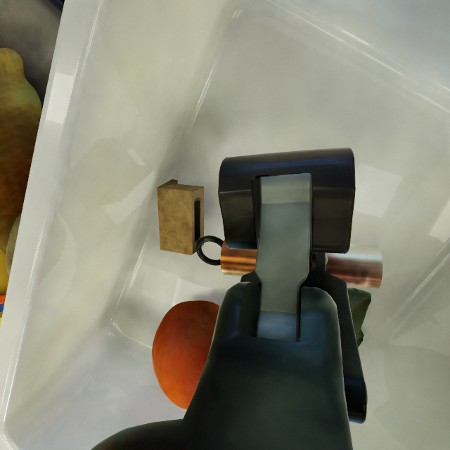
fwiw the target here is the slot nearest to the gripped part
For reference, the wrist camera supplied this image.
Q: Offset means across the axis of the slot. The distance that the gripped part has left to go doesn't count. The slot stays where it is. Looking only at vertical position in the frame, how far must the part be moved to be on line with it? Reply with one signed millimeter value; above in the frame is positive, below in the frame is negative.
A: +20.0 mm
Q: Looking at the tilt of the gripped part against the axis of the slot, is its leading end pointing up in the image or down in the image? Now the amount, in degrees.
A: Down, 5.3°
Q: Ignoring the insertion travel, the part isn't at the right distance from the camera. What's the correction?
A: Bring it closer to the camera.
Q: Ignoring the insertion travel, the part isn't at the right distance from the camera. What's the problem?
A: It's too far from the camera.
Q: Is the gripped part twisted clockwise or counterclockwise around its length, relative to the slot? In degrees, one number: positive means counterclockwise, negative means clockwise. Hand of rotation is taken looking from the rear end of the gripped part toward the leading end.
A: 14.5
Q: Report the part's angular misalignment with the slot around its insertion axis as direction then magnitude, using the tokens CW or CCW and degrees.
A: CCW 14.5
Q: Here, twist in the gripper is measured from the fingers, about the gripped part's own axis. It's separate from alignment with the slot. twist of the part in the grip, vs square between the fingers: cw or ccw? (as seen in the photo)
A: ccw
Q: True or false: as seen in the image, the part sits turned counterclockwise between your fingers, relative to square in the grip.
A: True
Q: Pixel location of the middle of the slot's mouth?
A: (197, 220)
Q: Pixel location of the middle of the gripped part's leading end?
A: (196, 249)
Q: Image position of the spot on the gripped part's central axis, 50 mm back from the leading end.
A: (269, 254)
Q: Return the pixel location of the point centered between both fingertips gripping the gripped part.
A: (296, 253)
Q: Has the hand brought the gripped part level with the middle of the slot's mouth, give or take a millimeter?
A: Yes
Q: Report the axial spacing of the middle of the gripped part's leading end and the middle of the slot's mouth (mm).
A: 0.9 mm
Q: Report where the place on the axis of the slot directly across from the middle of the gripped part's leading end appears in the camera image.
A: (198, 220)
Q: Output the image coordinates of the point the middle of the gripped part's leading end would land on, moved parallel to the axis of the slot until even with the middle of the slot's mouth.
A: (195, 249)
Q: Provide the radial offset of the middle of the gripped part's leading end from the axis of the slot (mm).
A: 20.3 mm
